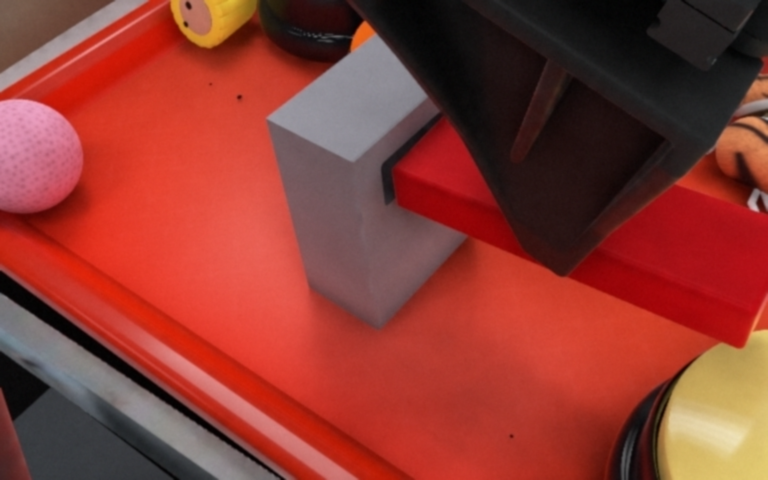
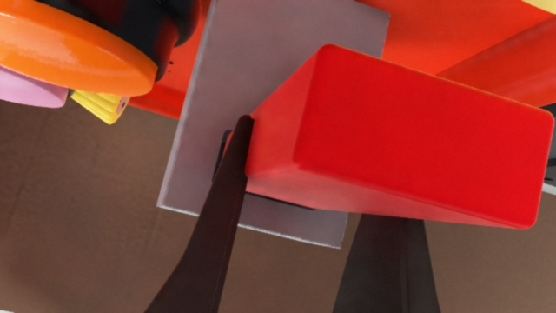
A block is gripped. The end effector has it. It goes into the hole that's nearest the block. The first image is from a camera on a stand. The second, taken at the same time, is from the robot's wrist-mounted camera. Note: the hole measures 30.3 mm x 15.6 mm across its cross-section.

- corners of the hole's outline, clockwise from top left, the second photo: (225, 128), (329, 157), (317, 211), (210, 184)
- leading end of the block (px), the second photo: (273, 171)
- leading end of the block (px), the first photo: (422, 156)
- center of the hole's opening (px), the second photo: (271, 170)
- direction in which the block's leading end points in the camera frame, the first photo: [-0.80, -0.36, 0.47]
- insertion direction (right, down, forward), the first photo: [-0.77, -0.43, 0.47]
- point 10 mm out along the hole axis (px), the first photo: (448, 168)
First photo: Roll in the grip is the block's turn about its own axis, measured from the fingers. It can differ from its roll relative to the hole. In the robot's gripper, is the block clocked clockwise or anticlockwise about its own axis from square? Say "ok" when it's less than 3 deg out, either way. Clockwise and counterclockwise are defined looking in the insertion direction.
ok
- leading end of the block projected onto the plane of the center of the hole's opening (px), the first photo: (417, 153)
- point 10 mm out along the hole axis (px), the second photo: (281, 167)
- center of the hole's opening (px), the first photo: (418, 154)
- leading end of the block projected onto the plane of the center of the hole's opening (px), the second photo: (271, 171)
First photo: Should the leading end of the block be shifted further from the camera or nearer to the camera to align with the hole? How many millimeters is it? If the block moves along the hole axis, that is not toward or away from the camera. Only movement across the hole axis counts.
0 mm
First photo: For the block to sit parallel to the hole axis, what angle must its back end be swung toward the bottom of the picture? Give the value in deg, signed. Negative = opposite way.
+4.1
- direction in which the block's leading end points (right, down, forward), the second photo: [-0.20, 0.07, 0.98]
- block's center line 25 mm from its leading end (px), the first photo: (504, 187)
